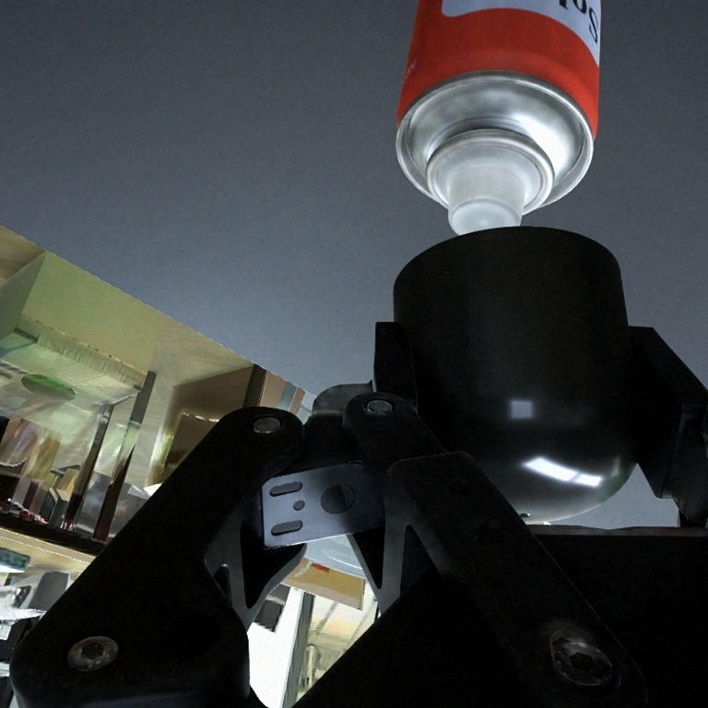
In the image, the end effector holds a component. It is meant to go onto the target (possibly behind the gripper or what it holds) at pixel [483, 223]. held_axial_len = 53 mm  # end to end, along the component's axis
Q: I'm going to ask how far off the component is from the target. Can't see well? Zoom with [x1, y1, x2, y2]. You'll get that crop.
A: [280, 150, 680, 550]
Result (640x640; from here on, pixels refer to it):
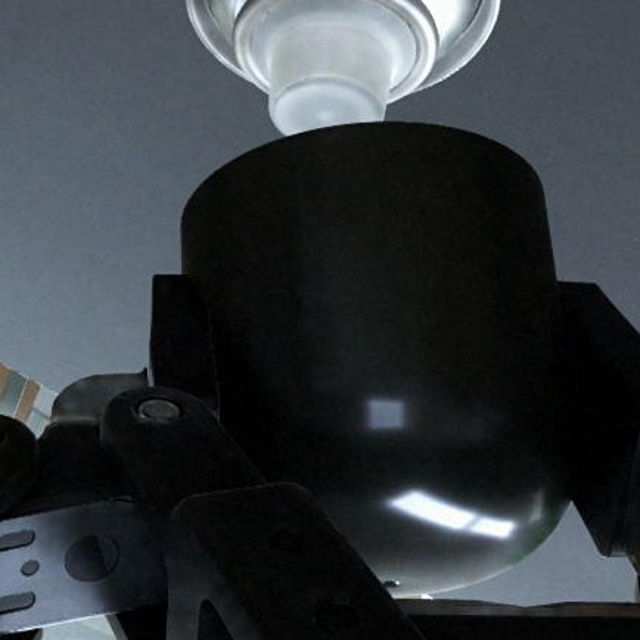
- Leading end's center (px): (357, 223)
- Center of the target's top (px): (325, 117)
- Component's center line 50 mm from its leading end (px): (384, 560)
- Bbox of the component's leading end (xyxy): [180, 119, 544, 302]
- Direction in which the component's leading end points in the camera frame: [0.02, -0.90, 0.43]
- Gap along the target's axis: 18 mm
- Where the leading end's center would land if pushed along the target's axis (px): (366, 124)
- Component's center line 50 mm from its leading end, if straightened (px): (327, 552)
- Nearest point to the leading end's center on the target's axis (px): (314, 216)
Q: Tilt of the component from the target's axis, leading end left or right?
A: Left
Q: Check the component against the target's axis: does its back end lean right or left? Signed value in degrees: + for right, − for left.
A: 8
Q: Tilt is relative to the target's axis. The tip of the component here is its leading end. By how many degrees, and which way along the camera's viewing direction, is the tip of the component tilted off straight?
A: 2° toward the camera
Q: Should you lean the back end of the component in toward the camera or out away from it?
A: toward
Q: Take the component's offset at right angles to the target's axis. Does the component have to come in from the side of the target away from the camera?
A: Yes
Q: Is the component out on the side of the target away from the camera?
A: Yes
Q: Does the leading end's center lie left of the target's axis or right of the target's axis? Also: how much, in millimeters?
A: Right, 6 mm
